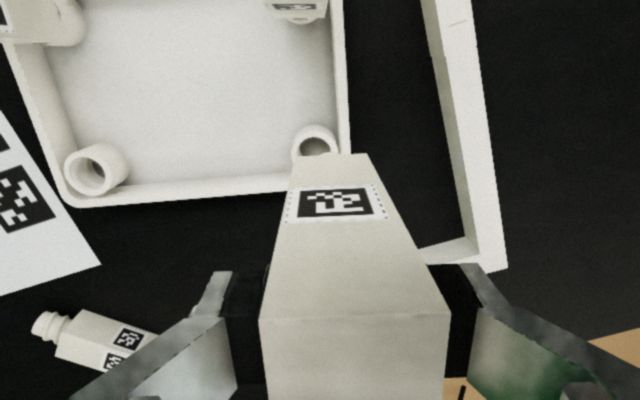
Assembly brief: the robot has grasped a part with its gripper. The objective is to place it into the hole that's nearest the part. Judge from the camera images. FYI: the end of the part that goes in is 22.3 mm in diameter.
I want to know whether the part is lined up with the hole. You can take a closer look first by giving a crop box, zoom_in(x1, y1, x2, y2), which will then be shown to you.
zoom_in(240, 50, 430, 240)
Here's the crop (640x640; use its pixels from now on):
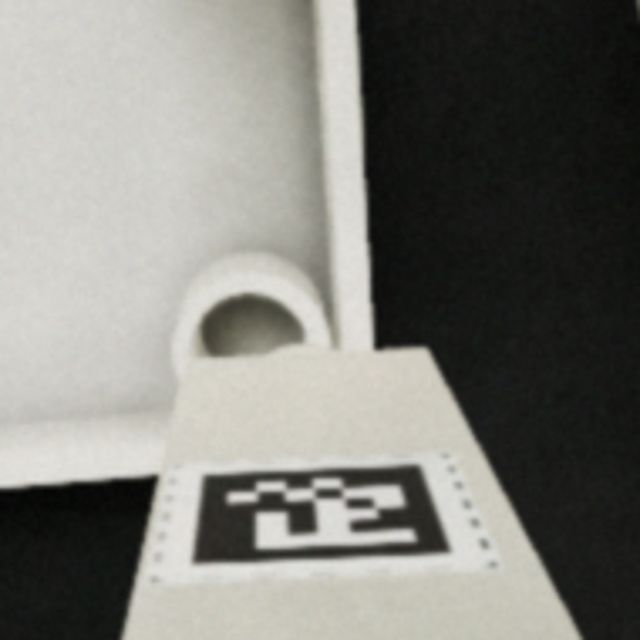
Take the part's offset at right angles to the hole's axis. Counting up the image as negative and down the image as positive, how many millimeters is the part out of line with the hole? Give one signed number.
-9.4 mm
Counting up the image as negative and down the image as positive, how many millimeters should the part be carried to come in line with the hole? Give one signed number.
+9.4 mm
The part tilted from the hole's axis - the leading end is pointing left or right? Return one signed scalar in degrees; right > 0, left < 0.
0
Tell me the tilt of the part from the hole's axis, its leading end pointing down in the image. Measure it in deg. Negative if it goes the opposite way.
0
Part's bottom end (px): (303, 408)
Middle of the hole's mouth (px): (249, 352)
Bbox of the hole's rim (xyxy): [190, 293, 308, 408]
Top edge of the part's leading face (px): (303, 341)
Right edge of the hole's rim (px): (309, 352)
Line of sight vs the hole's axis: 14°
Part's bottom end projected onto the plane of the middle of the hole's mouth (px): (290, 306)
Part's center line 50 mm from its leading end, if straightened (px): (319, 543)
